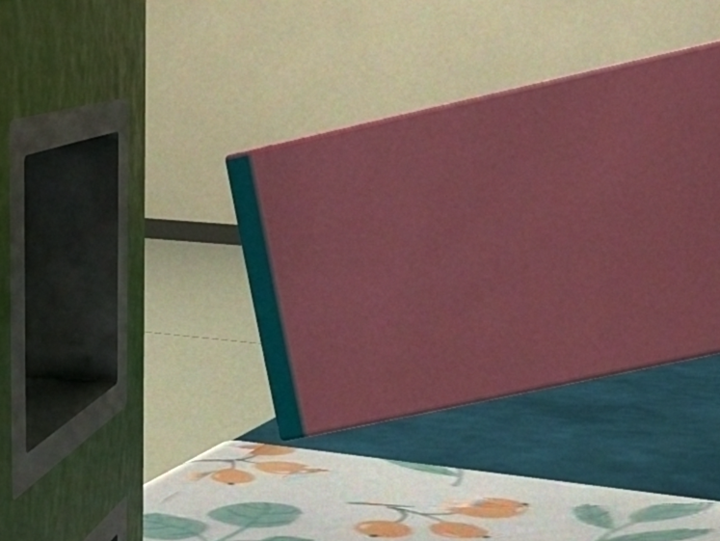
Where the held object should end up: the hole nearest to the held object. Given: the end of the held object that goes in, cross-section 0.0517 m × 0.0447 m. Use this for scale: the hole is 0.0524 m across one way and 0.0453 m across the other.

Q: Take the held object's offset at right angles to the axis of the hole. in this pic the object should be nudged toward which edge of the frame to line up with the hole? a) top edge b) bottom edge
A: a
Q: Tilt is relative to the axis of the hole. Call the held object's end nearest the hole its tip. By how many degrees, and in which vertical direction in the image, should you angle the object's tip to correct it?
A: 15° up
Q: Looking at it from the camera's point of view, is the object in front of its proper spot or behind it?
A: behind
